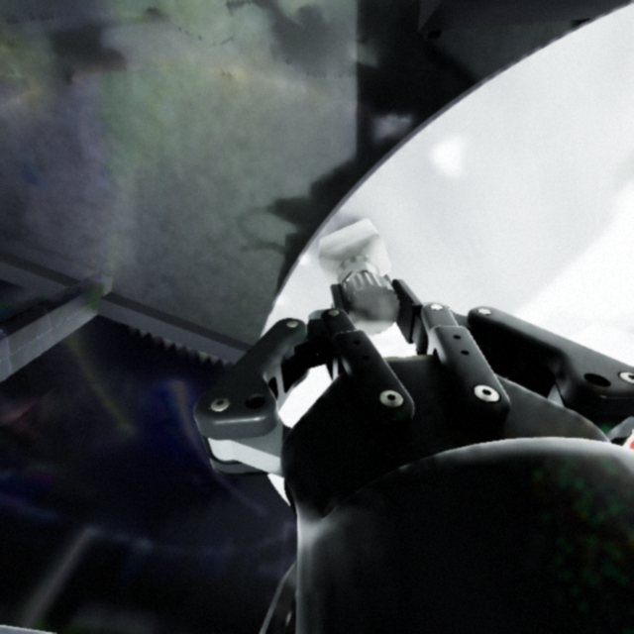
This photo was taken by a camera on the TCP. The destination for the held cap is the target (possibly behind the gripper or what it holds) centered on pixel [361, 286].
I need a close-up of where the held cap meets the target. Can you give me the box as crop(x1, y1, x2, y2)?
crop(300, 230, 420, 350)
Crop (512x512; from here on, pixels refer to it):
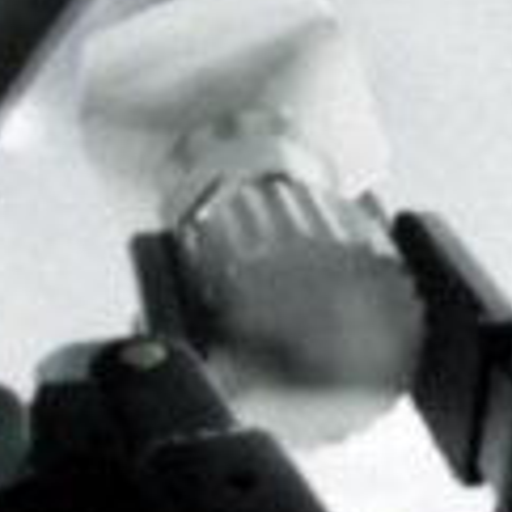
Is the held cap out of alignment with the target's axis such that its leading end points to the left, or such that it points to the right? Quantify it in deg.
4 deg left
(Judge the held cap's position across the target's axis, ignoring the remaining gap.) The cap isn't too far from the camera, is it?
No, it isn't.
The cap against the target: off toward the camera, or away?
toward the camera
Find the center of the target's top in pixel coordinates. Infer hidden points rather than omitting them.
[260, 242]
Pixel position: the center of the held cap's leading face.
[277, 289]
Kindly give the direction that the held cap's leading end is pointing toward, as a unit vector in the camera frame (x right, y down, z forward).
[-0.04, -0.48, 0.88]
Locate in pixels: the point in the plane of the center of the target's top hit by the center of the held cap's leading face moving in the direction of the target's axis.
[256, 217]
